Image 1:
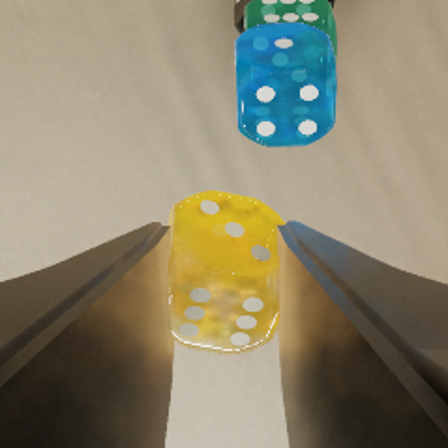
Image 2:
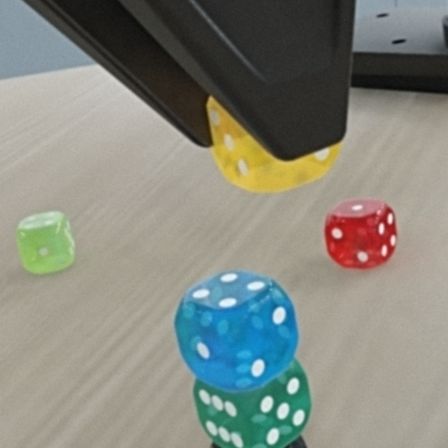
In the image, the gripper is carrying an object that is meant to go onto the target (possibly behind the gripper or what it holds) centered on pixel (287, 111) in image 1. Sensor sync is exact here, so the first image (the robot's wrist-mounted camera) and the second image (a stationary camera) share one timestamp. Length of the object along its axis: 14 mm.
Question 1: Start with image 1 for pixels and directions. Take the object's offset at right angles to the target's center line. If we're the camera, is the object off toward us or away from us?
away from us
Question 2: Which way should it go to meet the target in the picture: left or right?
Right
